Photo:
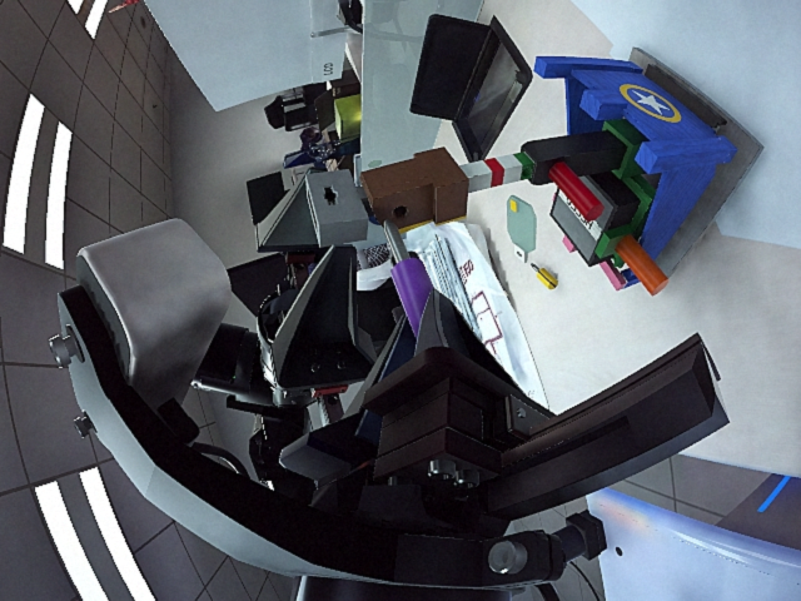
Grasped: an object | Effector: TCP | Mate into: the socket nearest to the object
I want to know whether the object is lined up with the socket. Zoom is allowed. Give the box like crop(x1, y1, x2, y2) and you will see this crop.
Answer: crop(310, 170, 440, 300)
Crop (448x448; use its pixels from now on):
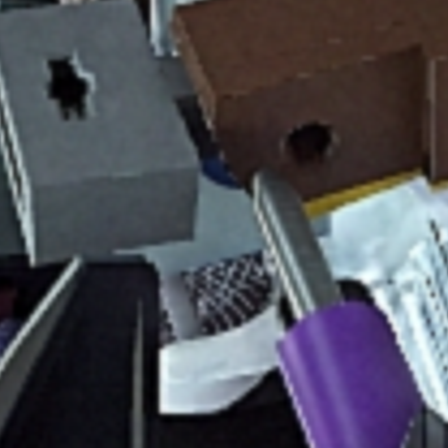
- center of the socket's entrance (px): (308, 145)
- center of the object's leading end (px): (264, 176)
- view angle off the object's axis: 51°
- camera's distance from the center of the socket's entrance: 19.3 cm
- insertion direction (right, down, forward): [-0.32, -0.79, 0.52]
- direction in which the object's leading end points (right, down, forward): [-0.32, -0.83, 0.46]
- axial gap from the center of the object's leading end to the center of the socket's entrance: 4.2 mm
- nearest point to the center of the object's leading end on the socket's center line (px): (318, 163)
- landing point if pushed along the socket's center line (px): (255, 157)
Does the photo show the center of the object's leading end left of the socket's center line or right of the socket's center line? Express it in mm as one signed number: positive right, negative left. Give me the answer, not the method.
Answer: -8.0
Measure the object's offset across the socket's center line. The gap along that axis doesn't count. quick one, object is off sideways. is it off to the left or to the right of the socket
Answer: to the left
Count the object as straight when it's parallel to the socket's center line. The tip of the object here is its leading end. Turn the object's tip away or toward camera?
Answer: away
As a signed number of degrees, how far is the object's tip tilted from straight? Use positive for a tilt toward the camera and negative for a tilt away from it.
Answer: +4°
